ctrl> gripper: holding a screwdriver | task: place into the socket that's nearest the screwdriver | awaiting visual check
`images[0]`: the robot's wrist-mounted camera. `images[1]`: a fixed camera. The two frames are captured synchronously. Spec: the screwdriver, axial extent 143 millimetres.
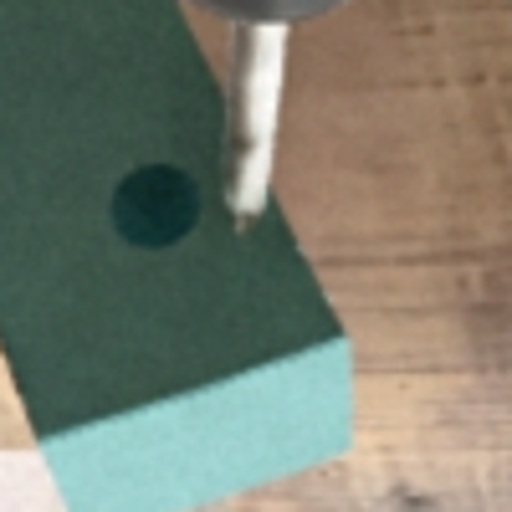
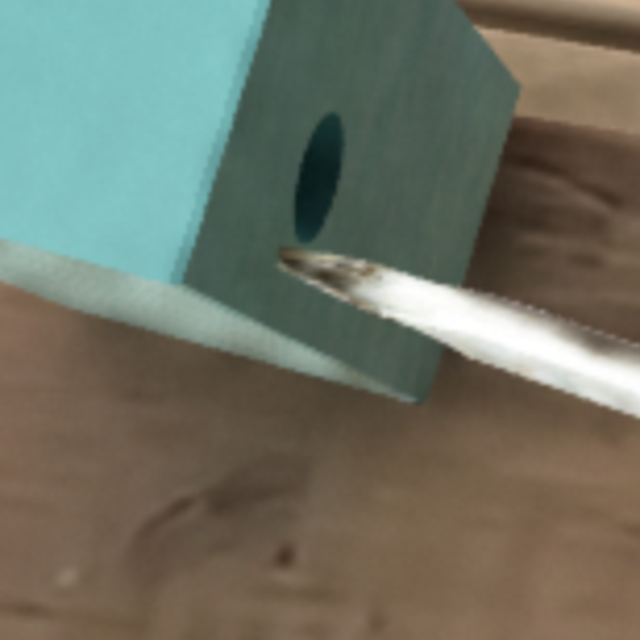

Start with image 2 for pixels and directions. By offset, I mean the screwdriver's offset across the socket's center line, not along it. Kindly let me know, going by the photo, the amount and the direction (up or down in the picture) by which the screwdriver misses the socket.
Down, 5.8 mm

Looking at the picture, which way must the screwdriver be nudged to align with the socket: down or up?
Up

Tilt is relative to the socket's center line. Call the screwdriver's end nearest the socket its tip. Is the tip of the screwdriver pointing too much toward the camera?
No

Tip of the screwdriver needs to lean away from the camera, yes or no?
No

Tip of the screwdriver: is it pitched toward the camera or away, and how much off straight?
Away, 4°

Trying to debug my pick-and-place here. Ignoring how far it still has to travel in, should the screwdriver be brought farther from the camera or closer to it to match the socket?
Farther

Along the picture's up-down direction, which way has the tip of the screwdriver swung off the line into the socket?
Upward

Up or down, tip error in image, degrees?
Up 4°
